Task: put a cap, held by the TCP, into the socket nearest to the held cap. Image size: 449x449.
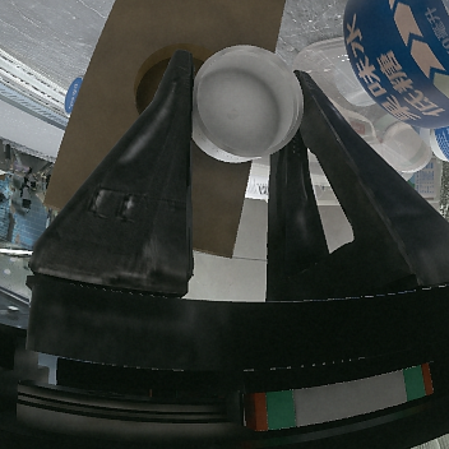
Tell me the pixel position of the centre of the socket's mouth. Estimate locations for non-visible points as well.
(185, 91)

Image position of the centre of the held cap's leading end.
(233, 114)

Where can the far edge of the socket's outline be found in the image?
(205, 47)

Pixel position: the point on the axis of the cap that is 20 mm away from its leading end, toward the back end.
(249, 99)

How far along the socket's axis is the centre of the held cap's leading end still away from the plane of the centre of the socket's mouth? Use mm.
14.4 mm

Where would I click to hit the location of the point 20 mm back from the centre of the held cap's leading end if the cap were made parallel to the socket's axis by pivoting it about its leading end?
(246, 95)

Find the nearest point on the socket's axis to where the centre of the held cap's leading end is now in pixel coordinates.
(188, 77)

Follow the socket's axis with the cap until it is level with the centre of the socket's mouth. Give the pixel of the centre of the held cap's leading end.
(225, 125)

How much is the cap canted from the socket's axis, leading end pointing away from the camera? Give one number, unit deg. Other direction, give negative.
2

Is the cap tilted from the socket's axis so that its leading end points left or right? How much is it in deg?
Left, 3°

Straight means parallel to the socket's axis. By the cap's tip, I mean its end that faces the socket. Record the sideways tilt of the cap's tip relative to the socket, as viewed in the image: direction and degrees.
Left, 3°

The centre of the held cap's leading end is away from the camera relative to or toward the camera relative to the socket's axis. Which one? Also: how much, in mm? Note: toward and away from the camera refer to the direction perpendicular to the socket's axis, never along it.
Toward, 5.6 mm

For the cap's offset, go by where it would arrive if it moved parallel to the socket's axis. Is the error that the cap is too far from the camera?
No
